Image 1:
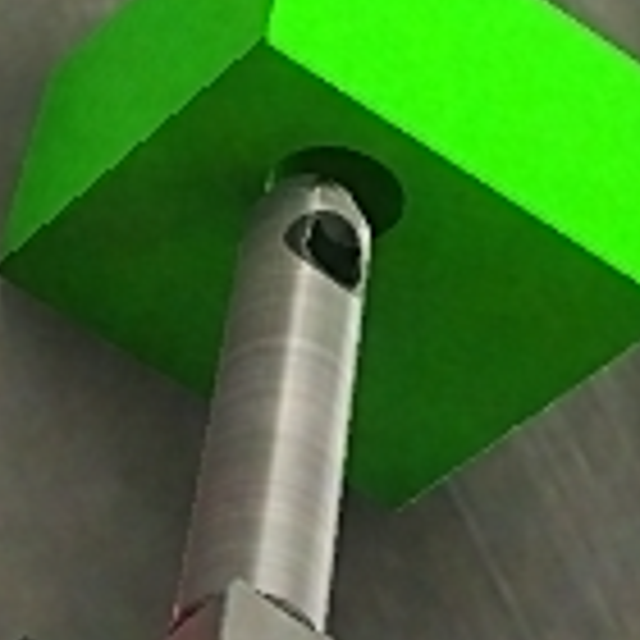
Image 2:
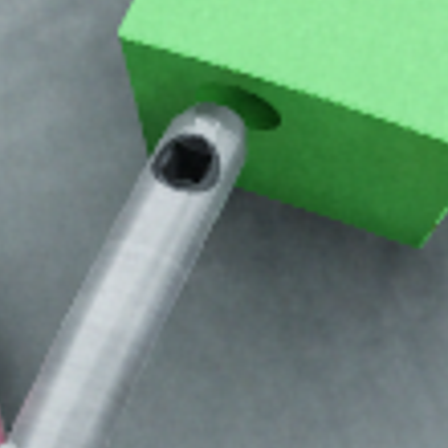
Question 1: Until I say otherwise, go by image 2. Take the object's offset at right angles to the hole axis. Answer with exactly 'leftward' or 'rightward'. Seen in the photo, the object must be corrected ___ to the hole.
rightward
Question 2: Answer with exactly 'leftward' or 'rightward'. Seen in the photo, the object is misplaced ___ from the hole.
leftward
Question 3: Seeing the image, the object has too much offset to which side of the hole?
The left
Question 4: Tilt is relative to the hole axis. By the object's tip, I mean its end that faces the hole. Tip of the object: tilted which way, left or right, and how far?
5.3° to the right
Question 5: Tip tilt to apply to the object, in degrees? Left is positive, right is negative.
+5.3°
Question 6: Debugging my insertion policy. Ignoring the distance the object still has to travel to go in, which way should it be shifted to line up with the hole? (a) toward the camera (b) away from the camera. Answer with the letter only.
a
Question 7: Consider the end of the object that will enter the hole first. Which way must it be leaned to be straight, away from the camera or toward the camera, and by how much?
Toward the camera, 7.9°
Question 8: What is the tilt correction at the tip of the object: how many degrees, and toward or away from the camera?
7.9° toward the camera
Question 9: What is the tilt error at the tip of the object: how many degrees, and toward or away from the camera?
7.9° away from the camera
